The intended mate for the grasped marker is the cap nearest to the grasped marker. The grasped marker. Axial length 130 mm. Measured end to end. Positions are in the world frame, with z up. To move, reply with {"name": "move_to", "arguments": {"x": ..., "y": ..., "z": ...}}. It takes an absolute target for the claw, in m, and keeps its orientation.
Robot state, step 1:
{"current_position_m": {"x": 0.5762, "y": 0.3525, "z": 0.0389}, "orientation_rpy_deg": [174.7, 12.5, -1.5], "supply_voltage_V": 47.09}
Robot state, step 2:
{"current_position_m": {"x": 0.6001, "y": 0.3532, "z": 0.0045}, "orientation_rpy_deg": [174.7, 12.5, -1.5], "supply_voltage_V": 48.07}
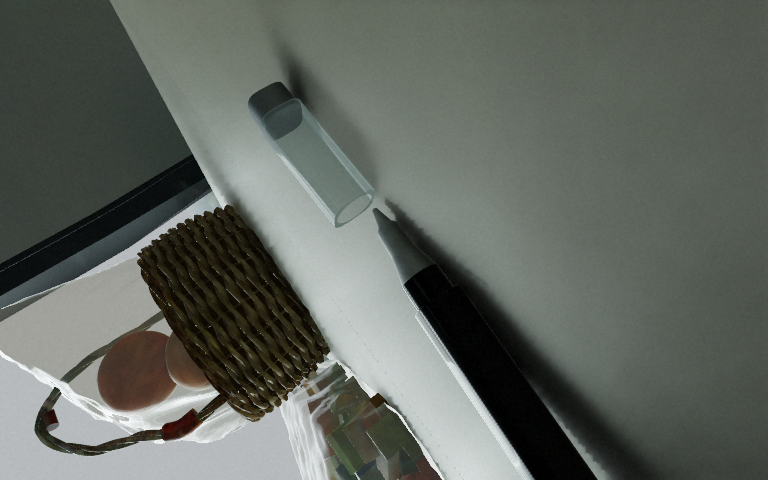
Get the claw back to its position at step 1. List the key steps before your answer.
Now at {"x": 0.6001, "y": 0.3532, "z": 0.0045}
Move by {"x": -0.0239, "y": -0.0007, "z": 0.0344}
x: 0.6001 - 0.0239 = 0.5762
y: 0.3532 - 0.0007 = 0.3525
z: 0.0045 + 0.0344 = 0.0389
So: {"name": "move_to", "arguments": {"x": 0.5762, "y": 0.3525, "z": 0.0389}}
